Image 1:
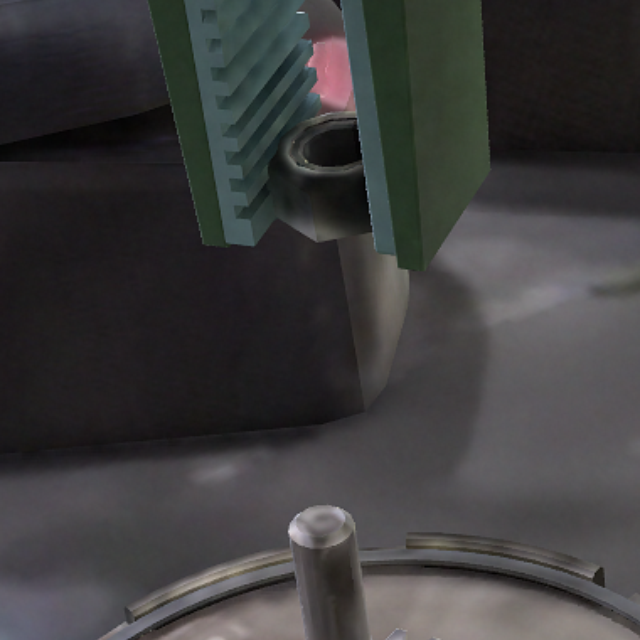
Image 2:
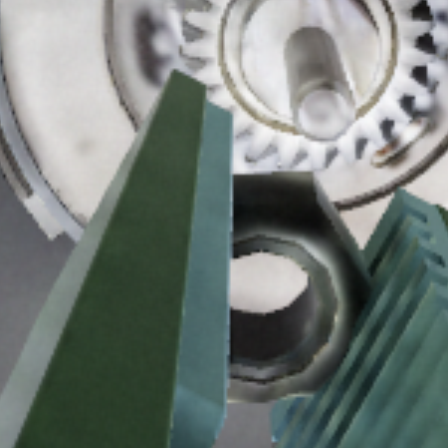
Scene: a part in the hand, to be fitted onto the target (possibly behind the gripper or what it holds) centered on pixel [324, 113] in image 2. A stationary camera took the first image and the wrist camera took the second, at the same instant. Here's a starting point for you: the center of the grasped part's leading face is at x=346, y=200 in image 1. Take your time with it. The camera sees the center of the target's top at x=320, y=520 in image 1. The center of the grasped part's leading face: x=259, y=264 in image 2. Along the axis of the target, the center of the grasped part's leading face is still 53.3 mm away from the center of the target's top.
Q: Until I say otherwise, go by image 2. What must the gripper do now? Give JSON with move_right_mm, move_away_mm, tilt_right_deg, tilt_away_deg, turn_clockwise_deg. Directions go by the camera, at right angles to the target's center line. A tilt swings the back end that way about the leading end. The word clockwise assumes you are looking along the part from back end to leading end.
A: {"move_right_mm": 9.0, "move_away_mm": 3.8, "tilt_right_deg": -1, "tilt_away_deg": -1, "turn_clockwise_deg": 0}
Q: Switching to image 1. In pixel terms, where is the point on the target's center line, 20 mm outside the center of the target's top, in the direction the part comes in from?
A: x=302, y=406
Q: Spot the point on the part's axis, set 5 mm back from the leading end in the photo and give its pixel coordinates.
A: x=341, y=167
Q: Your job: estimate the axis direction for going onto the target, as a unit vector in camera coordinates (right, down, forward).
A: [0.14, 0.79, 0.59]
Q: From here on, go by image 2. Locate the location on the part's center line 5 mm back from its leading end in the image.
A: x=260, y=290
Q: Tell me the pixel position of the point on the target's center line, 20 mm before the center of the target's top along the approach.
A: x=335, y=163
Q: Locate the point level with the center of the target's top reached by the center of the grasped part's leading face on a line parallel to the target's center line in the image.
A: x=256, y=95
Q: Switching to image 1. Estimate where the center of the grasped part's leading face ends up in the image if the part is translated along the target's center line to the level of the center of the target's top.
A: x=389, y=522
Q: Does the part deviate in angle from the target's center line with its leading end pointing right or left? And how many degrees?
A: 1° right
